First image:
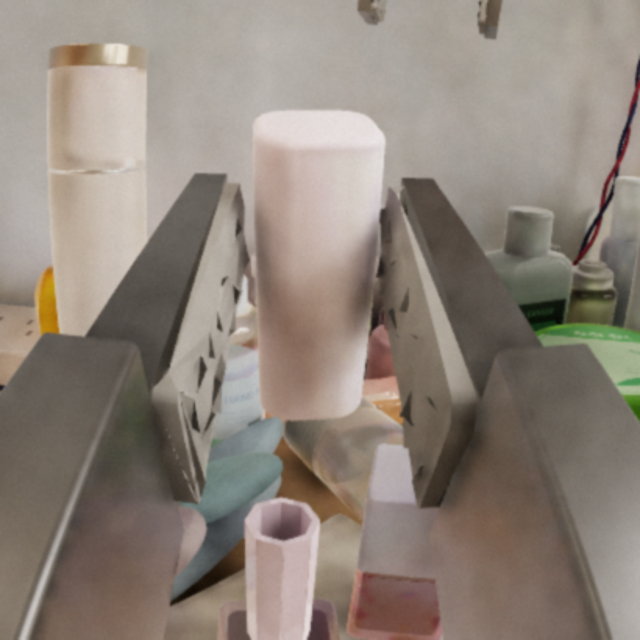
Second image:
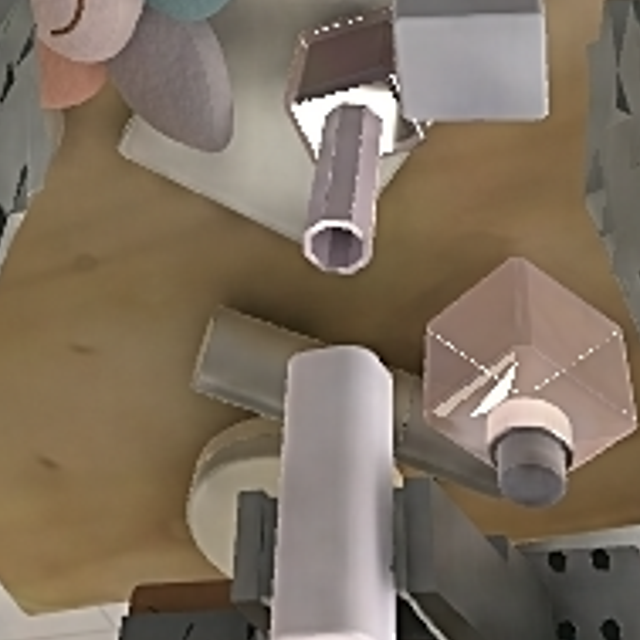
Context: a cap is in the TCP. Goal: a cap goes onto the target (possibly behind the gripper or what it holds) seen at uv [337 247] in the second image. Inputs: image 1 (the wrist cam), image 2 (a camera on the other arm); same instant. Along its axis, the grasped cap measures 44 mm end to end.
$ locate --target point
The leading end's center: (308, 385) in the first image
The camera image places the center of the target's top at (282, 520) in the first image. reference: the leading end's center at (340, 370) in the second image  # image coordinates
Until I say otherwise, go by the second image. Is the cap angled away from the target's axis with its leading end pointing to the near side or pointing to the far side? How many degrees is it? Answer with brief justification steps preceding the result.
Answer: If it were straight, the cap would be seen about 49° from end-on
It's seen about 62° from end-on
Its back end leans 62 - 49 = 13° to the far side, so its leading end points to the near side
Answer: near side, 13°
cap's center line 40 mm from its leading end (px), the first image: (316, 149)
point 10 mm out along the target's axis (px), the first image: (283, 482)
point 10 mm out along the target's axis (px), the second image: (332, 283)
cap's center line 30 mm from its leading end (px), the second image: (335, 556)
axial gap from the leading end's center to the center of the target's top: 31.2 mm
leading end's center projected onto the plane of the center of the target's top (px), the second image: (355, 245)
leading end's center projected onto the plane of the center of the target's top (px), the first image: (302, 522)
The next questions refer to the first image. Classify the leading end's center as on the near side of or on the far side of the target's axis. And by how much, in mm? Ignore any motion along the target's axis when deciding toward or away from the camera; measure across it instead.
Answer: near side, 0.2 mm
